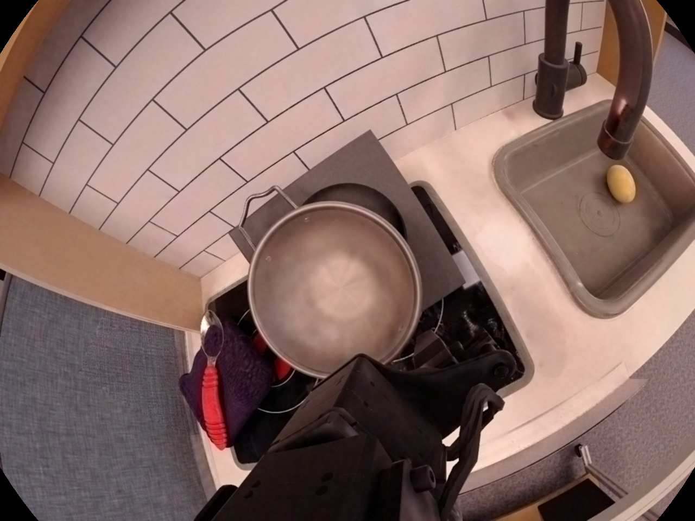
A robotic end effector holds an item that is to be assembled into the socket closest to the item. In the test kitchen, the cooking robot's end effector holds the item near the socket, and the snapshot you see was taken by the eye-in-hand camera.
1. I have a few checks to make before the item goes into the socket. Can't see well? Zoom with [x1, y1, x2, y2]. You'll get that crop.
[210, 130, 490, 410]
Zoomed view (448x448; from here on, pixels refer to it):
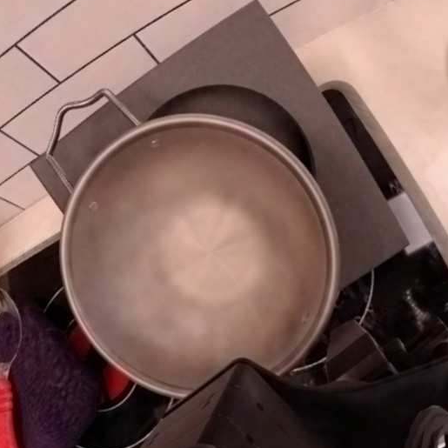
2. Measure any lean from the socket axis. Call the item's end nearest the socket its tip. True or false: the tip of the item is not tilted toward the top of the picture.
True
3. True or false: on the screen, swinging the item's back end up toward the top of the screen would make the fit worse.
True
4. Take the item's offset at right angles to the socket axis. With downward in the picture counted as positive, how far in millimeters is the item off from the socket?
+26.4 mm
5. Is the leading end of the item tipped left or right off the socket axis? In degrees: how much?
11° right
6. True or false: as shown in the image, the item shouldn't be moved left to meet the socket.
True
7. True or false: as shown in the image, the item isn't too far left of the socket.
False
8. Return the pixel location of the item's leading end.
[209, 251]
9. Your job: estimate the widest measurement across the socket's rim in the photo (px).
189
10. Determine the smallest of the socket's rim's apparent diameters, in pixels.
185
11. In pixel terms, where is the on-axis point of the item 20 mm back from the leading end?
[195, 259]
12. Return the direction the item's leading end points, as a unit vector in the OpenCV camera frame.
[0.22, -0.05, 0.97]
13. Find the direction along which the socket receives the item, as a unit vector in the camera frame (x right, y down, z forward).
[0.03, -0.23, 0.97]
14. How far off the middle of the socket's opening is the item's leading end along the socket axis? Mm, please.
Unclear from nearly end-on: roughly 8 to 27 mm. A look from the side would help.
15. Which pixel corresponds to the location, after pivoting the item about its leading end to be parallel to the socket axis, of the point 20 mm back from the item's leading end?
[206, 270]
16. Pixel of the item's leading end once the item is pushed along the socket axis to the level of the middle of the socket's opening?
[211, 243]
